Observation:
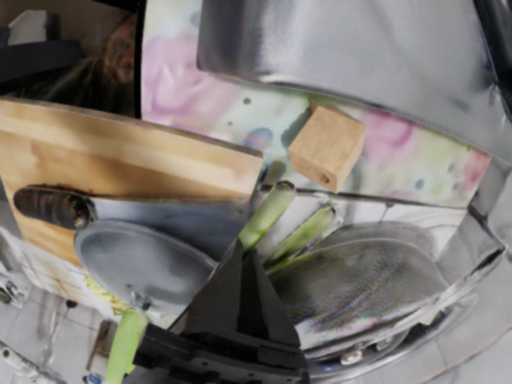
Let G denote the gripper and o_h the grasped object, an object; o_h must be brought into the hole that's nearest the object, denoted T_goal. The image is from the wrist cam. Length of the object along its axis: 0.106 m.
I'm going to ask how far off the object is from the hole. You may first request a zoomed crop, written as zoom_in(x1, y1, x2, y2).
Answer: zoom_in(220, 130, 340, 250)
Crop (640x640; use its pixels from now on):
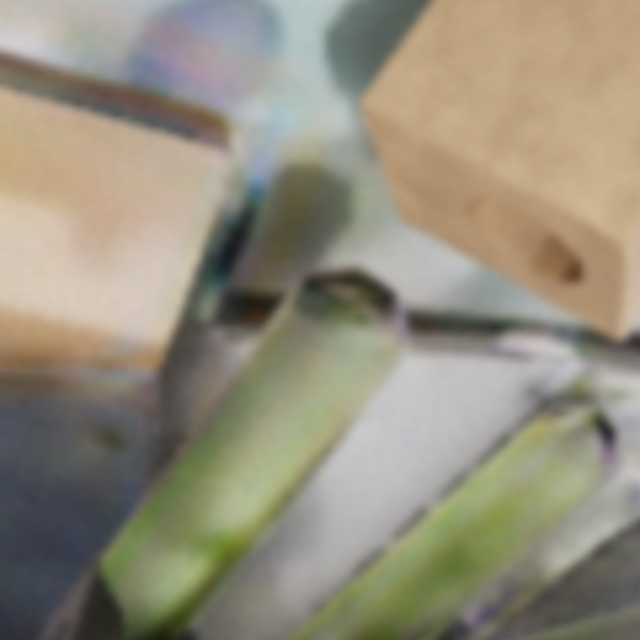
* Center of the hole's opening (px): [524, 241]
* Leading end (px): [379, 280]
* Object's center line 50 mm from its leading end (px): [147, 599]
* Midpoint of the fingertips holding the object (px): [122, 609]
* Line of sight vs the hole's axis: 71°
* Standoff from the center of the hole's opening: 11.8 mm
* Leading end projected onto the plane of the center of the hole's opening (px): [432, 204]
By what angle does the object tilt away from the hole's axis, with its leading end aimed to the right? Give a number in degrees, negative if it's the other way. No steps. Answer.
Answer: 1
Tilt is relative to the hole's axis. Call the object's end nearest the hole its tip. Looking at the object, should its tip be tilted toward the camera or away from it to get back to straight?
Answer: away
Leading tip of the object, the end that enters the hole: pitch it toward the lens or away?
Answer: Away
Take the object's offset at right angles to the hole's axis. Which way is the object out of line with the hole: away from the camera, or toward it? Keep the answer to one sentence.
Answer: It is out of line away from the camera.
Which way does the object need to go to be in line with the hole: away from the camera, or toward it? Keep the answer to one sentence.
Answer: It needs to go toward the camera.
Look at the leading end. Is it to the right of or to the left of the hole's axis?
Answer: Left
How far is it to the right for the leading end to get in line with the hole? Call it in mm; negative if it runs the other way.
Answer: 11.7
